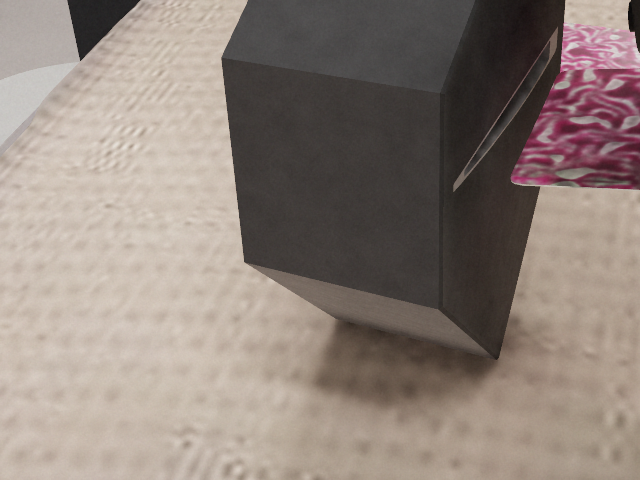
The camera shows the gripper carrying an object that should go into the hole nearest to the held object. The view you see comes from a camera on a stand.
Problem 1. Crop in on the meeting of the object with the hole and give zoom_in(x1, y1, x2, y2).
zoom_in(370, 0, 640, 270)
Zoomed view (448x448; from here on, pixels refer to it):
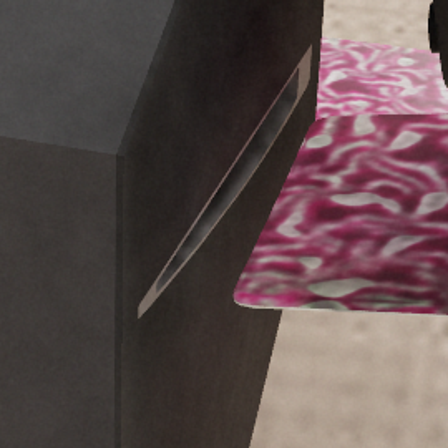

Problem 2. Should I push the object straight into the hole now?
No. Swing the object's back end 8° toward the bottom of the picture, pivoting on its leading end. Then guide it straight in.

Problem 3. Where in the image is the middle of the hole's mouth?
(233, 184)

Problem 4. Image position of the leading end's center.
(274, 204)

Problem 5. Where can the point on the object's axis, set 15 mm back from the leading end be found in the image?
(382, 207)

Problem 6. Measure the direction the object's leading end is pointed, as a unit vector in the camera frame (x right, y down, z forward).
[-0.92, -0.07, 0.38]

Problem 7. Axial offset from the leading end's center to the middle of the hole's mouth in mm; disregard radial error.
6 mm
